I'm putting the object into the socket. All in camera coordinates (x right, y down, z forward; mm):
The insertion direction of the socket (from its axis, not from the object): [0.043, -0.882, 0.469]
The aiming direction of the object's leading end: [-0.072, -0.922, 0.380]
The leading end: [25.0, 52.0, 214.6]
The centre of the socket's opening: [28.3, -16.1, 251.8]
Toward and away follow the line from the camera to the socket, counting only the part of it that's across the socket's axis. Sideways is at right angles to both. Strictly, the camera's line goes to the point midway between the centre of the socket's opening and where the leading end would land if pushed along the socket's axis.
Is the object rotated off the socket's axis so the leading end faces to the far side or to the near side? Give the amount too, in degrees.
near side, 6°
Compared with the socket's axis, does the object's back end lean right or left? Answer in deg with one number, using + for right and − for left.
6
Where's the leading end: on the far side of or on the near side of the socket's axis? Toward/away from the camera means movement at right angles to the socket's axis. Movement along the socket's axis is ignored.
near side
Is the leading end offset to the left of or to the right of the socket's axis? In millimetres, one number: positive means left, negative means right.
-0.1
